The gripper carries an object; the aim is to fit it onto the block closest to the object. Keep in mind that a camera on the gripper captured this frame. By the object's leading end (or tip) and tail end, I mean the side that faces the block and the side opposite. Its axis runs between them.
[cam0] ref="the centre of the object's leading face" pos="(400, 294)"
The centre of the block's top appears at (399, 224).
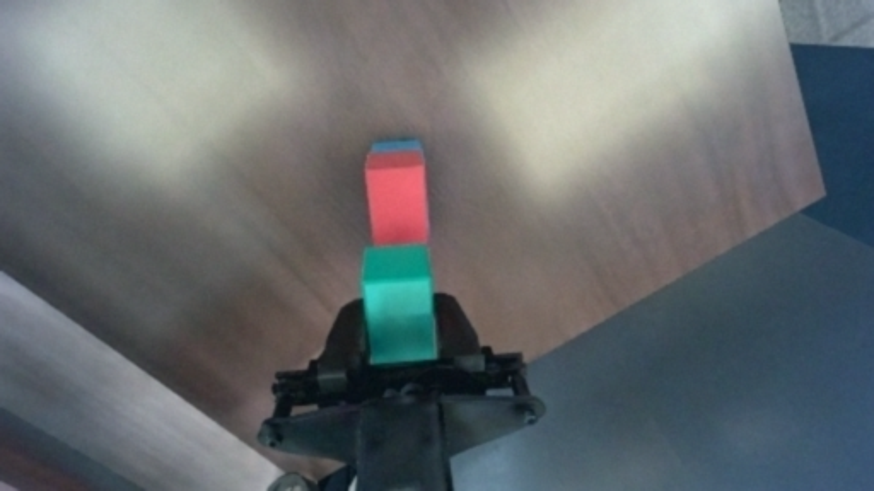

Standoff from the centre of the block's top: 18 mm
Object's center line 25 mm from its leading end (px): (401, 328)
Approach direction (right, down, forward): [-0.09, -0.45, 0.89]

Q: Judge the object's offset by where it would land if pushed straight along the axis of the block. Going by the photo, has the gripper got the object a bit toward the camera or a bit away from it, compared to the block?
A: A bit away from the camera, 31 mm.

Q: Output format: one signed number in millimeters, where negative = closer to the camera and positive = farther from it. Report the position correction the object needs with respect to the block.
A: -31
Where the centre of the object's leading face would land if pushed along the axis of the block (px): (399, 276)

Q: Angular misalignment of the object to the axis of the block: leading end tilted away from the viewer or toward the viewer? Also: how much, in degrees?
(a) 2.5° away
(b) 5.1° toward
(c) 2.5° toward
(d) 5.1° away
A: b

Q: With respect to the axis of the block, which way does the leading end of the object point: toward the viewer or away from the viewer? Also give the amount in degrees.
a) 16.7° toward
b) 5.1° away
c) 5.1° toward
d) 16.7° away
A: c

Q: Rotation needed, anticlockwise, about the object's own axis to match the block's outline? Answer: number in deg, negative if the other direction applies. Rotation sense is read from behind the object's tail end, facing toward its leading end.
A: +0.5

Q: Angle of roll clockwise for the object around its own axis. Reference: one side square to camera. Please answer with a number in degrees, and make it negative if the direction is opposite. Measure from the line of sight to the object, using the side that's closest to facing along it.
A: -2.7
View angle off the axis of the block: 24.2°
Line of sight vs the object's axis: 38.5°
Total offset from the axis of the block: 31 mm
